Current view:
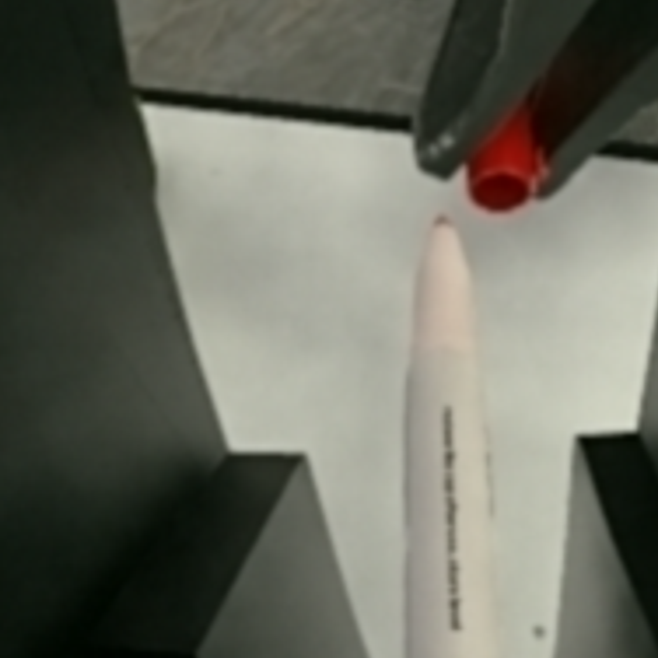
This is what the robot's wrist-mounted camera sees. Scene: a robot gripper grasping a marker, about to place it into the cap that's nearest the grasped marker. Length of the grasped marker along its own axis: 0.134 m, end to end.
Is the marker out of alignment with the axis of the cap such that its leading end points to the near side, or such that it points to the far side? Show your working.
Leading end at [442, 218]
50 mm back along its center line: [448, 483]
If it were straight, that would be at [451, 526]
The difference has a component of 35.7 px to the near side
At about 3.71 px/mm, that's 35.7 / 3.71 = 9.6 mm
Its rear end leans asin(9.6 / 50) = 11° that way, so its leading end points to the far side
Final answer: Far side

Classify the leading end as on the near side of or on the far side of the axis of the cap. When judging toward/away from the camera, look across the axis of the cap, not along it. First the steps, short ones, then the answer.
Leading end at [442, 218], cap at [500, 192]
Gap along the axis ≈ 7.3 mm
Pushed straight in, it lands at [441, 182]
Its miss has a component of 12.2 px to the near side
Scale that way ≈ 4.42 px/mm
Offset = 12.2 / 4.42 = 2.8 mm
Final answer: Near side
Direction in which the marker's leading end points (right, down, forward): [-0.10, -0.58, 0.81]
